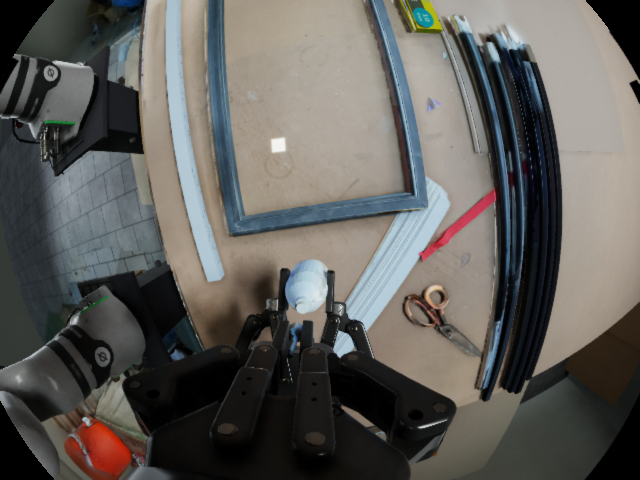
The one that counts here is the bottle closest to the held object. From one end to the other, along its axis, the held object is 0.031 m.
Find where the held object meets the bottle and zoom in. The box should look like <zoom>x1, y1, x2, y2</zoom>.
<zoom>240, 280, 350, 390</zoom>
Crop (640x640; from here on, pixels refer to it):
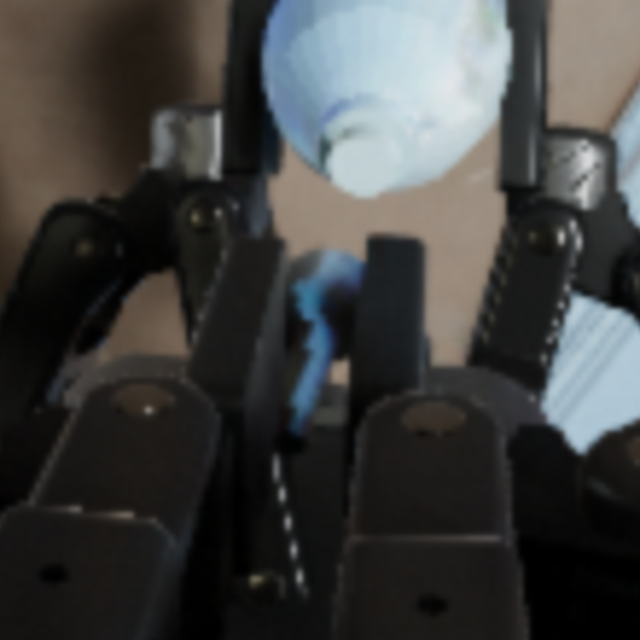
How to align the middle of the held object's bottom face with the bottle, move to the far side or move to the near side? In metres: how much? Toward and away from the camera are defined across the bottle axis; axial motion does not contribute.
0.0039 m to the near side
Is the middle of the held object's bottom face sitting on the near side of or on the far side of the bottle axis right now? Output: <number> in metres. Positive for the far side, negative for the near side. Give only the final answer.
0.0039
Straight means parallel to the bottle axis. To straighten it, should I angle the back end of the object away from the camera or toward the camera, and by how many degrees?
Away from the camera, 8 degrees
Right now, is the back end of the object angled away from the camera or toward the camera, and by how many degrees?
Toward the camera, 8 degrees
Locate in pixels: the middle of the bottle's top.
[362, 167]
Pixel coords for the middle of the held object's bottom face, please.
[327, 299]
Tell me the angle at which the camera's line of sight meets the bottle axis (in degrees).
30
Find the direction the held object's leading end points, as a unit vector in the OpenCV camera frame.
[0.03, -0.09, 1.00]
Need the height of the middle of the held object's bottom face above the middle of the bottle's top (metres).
0.0257
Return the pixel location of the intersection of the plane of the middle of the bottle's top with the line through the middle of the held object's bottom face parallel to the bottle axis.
[354, 191]
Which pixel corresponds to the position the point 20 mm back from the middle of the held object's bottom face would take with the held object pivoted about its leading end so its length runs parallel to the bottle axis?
[302, 403]
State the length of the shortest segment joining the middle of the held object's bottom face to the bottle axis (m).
0.0039
